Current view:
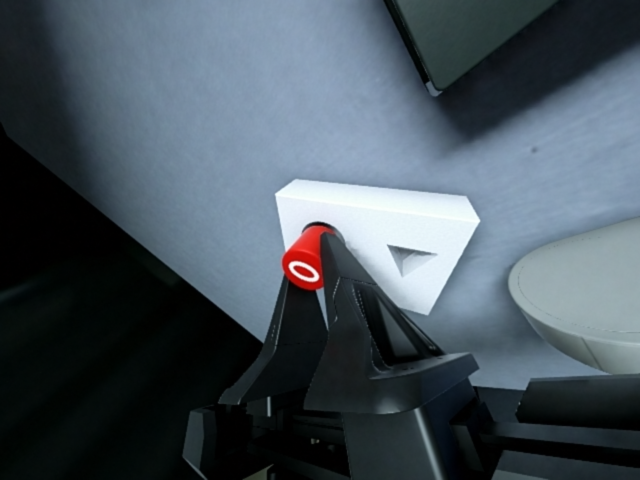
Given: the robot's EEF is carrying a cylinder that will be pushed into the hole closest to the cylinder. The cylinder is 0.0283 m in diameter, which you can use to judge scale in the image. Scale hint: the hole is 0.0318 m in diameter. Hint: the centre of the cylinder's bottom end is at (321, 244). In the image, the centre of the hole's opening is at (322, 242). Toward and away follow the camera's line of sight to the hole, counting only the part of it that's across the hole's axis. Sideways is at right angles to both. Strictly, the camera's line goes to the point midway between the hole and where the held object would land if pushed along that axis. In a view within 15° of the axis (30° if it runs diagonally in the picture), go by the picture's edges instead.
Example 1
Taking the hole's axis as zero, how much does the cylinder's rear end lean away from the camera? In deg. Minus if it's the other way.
-4

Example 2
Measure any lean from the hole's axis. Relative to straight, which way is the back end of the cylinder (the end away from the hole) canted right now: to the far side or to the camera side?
Camera side
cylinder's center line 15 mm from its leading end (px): (313, 257)
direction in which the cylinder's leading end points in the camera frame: [0.35, -0.50, 0.79]
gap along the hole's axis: 3.0 mm
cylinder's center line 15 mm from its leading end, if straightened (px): (312, 258)
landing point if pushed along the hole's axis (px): (323, 241)
